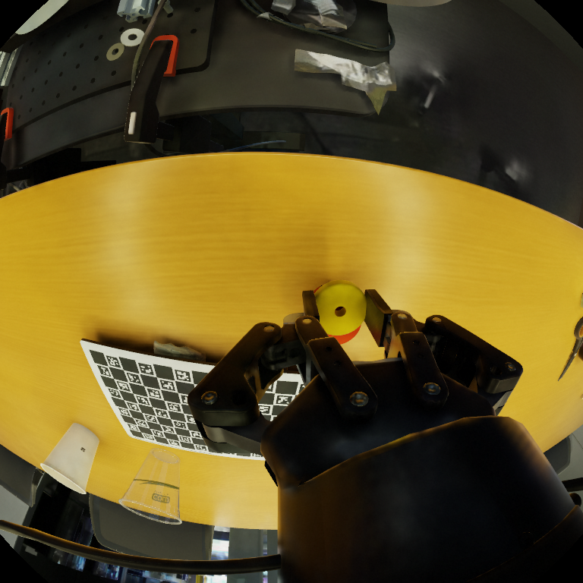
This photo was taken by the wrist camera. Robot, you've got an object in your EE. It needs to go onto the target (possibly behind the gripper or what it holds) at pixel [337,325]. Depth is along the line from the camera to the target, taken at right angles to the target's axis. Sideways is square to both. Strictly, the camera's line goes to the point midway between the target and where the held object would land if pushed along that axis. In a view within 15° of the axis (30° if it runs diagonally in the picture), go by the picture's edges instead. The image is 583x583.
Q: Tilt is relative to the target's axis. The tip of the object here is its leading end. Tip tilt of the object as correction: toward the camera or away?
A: As correction, the tip should be tilted 3° toward the camera.

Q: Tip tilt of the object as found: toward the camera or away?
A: As found, the tip is tilted 3° away from the camera.

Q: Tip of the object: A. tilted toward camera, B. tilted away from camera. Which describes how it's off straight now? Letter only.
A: B

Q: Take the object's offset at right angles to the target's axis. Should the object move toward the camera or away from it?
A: away

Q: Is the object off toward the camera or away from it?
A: toward
